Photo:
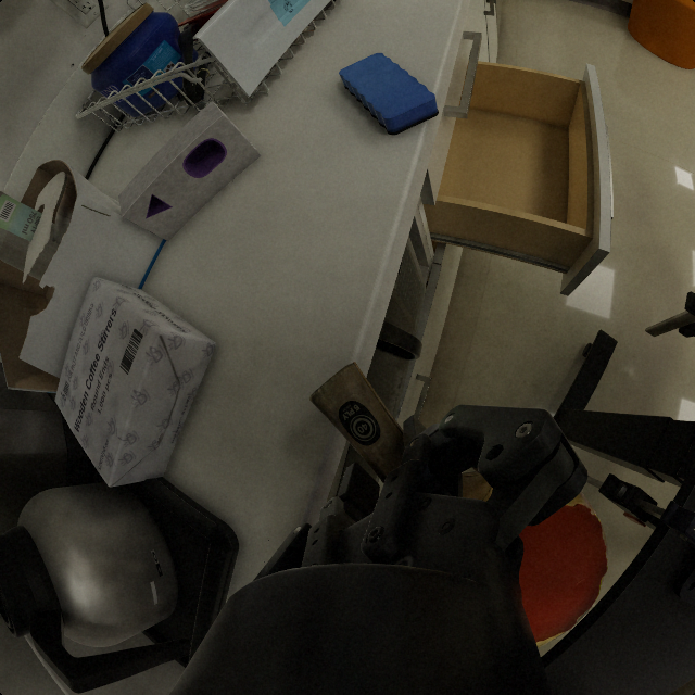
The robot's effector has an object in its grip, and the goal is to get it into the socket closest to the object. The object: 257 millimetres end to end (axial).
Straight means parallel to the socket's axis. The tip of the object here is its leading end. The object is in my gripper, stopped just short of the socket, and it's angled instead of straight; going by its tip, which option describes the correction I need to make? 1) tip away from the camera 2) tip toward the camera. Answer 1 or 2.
1

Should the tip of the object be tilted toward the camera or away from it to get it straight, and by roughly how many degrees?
Away from the camera, 7.5°

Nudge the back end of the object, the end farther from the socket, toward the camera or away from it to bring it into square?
Toward the camera

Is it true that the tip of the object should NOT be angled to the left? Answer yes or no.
yes

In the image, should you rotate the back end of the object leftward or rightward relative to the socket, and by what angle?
Leftward, 5.6°

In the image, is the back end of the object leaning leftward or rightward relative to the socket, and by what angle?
Rightward, 5.6°
